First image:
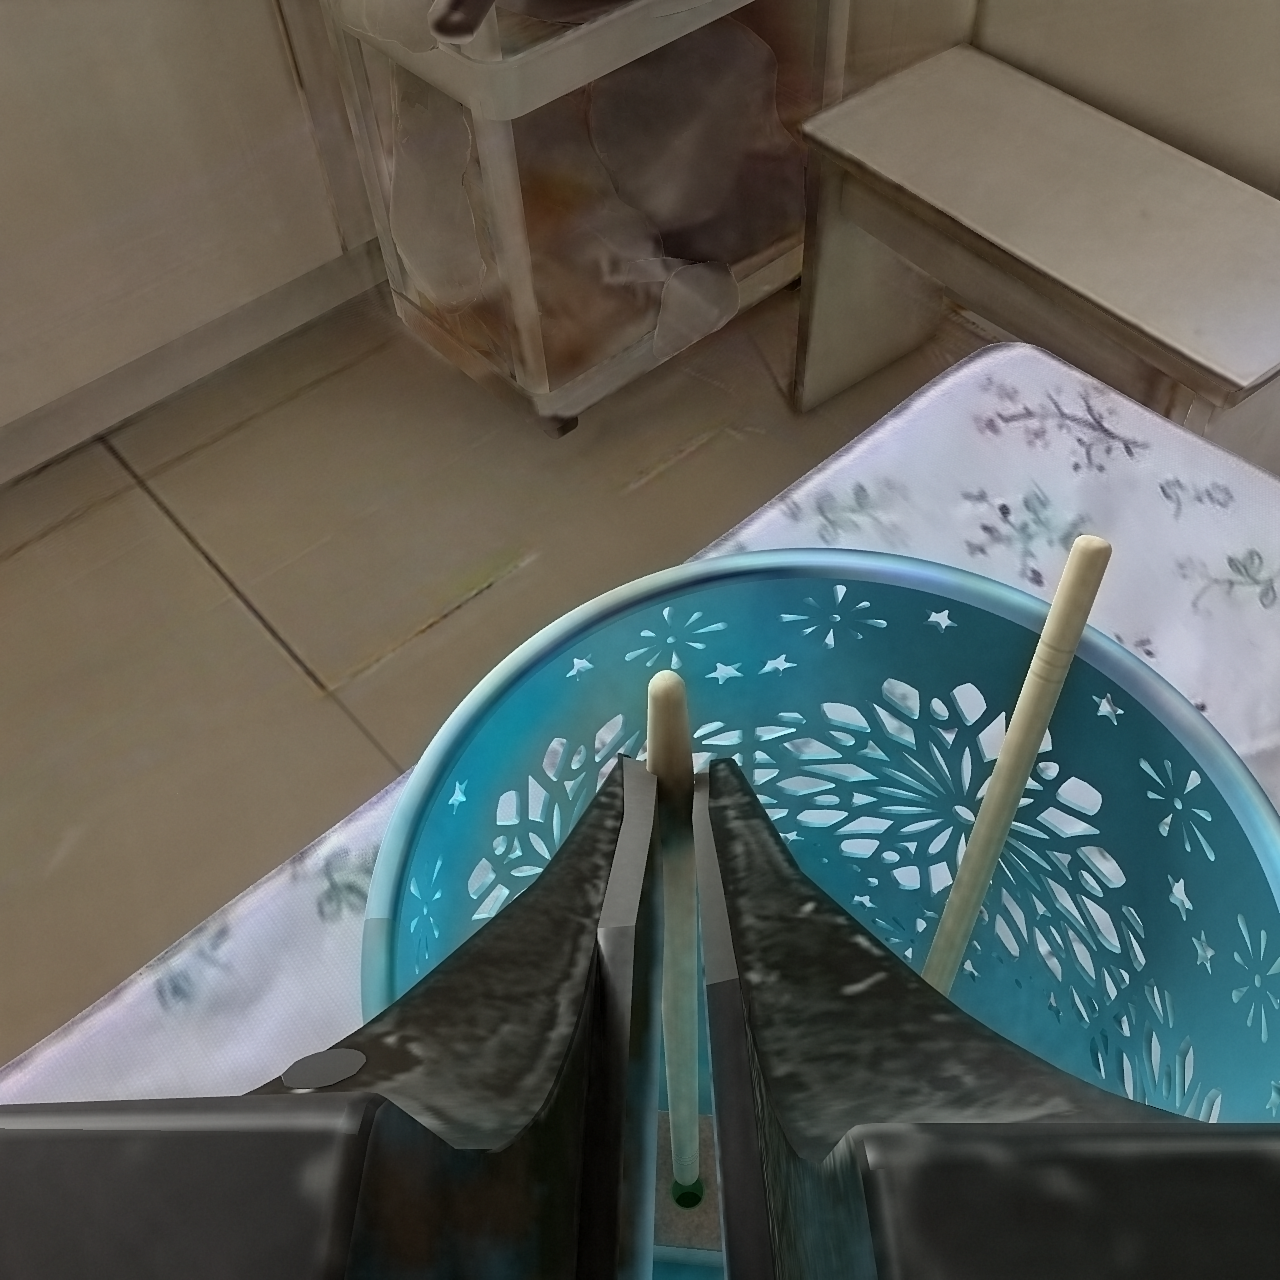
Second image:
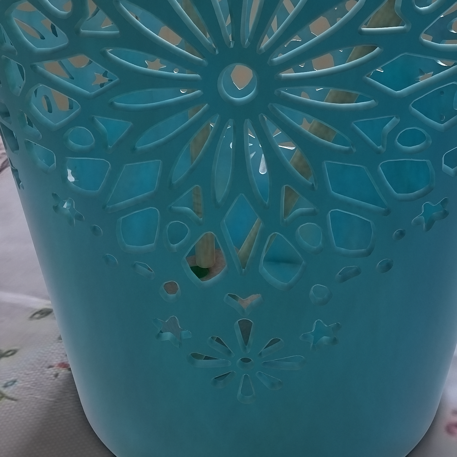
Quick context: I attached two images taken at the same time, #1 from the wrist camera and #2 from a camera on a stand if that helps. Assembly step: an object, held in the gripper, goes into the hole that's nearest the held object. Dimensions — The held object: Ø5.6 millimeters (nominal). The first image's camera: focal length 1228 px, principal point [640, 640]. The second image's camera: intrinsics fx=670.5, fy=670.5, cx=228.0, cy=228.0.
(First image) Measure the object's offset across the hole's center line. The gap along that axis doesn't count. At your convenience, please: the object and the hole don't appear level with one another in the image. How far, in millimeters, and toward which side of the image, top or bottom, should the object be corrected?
Toward the bottom, 3.5 mm

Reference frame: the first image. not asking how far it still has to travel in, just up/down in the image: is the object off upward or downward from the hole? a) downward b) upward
b
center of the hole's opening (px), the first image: [687, 1191]
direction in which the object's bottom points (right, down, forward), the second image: [0.02, 0.87, 0.48]
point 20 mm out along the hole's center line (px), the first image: [685, 1167]
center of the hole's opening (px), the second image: [196, 272]
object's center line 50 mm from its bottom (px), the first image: [683, 1105]
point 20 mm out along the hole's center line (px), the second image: [192, 210]
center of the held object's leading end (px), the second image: [205, 264]
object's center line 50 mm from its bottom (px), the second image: [198, 98]
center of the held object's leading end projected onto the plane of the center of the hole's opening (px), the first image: [686, 1174]
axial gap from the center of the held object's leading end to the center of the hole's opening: 0.13 cm

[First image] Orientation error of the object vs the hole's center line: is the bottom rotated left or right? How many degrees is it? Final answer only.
left, 1°

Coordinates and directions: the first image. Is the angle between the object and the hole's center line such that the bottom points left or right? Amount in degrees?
left, 1°

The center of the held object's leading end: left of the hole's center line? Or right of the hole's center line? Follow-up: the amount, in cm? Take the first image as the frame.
left, 0.02 cm

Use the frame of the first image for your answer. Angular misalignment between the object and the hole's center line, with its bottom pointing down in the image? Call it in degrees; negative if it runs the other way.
0

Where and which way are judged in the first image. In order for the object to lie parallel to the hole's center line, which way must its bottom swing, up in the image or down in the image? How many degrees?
0°
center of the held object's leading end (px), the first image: [686, 1173]
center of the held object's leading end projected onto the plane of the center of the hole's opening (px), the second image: [206, 268]

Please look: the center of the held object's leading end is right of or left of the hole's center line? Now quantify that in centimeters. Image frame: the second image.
right, 0.29 cm

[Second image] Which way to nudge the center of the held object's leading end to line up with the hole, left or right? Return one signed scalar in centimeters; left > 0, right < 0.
+0.29

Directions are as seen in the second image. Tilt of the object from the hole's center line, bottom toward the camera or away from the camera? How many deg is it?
away, 1°

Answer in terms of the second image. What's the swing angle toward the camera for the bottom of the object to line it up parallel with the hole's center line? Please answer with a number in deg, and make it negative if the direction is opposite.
+1

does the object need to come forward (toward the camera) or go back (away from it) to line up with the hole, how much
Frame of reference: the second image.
forward, 1.9 mm
